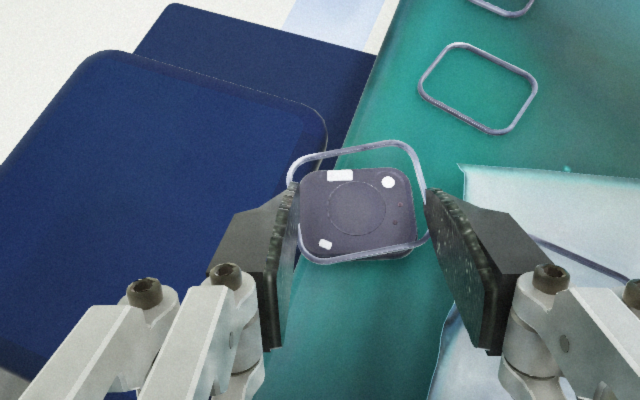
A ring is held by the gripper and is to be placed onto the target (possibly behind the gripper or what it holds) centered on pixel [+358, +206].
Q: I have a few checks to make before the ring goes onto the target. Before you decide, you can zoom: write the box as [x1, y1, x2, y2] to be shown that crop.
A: [270, 120, 480, 330]
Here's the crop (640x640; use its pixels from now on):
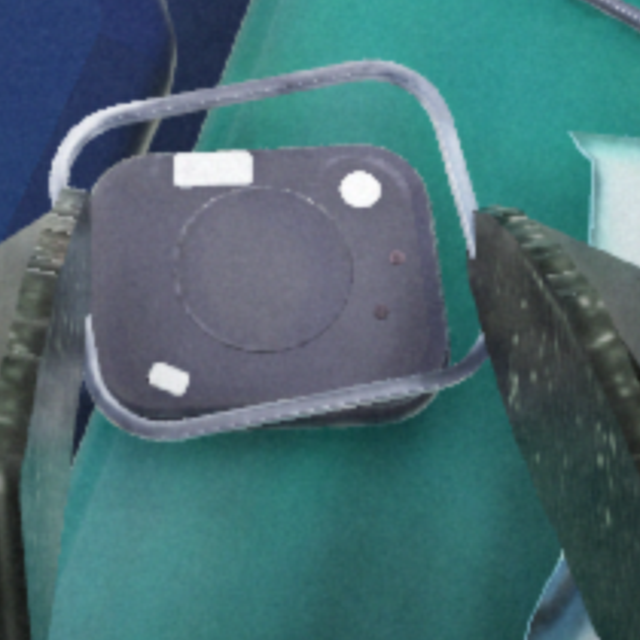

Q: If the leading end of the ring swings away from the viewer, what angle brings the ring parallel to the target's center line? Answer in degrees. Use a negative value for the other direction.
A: -6

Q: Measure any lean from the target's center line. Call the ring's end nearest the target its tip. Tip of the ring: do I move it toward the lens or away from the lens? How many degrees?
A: Toward the lens, 6°

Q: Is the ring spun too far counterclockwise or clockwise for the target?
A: Counterclockwise

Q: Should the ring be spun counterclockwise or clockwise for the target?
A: Clockwise

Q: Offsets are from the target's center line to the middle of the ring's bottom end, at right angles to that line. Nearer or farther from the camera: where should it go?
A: farther

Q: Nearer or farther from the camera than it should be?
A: nearer

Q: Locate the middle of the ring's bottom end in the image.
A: [270, 246]

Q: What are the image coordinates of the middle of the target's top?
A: [268, 264]

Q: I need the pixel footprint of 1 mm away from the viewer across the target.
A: 8.0

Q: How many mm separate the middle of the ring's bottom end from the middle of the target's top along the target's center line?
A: 12 mm

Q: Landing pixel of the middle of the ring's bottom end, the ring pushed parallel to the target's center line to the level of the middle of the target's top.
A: [265, 289]
